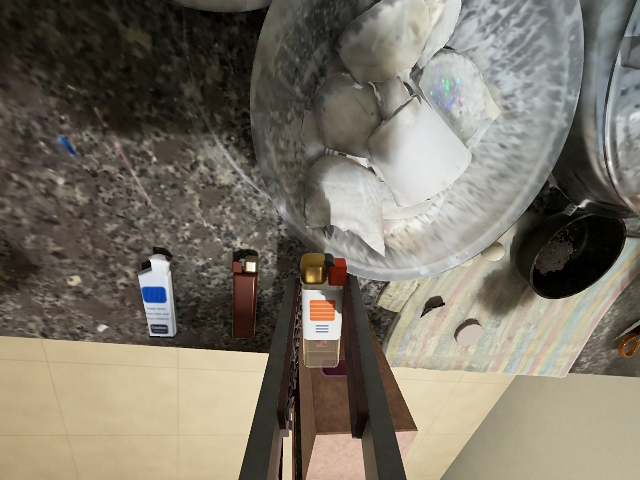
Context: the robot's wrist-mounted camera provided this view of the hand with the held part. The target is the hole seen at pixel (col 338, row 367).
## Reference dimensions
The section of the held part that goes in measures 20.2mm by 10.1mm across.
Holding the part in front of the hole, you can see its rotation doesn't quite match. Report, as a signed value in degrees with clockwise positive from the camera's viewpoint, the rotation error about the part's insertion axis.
+6 degrees
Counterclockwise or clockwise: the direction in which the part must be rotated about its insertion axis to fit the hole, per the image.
counterclockwise
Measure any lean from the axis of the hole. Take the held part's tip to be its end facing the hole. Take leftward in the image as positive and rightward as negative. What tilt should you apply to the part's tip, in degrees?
6°
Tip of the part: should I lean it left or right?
Left.
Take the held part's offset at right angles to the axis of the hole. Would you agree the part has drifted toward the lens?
Yes
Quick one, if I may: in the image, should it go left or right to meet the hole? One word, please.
right
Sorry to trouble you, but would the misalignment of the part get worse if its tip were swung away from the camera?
Yes
